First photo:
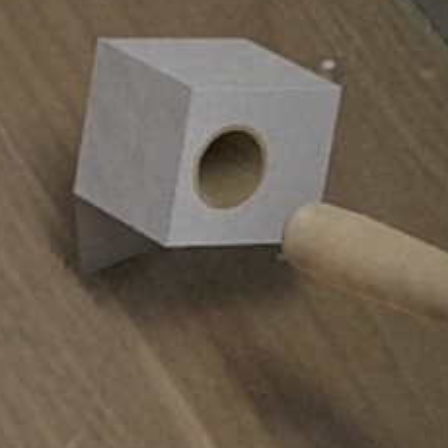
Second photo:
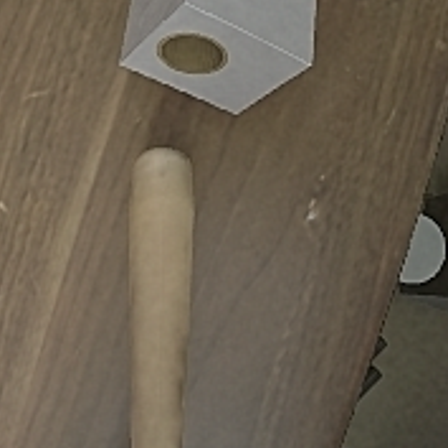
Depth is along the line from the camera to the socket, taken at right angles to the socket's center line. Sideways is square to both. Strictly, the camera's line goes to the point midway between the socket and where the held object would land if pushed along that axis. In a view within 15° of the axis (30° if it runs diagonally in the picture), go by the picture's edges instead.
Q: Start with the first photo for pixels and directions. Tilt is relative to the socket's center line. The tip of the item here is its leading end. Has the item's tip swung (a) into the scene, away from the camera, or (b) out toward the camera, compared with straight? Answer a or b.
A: b
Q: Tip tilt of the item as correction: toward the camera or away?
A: As correction, the tip should be tilted 5° away from the camera.
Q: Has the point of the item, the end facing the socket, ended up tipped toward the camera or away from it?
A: Toward the camera
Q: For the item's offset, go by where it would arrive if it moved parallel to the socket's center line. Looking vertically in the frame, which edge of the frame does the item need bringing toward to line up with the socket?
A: The top edge
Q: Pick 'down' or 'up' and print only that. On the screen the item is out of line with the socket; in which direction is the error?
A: down
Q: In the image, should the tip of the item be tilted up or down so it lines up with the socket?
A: up
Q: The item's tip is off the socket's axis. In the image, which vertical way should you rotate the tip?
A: Up
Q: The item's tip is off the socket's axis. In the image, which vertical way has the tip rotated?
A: Down
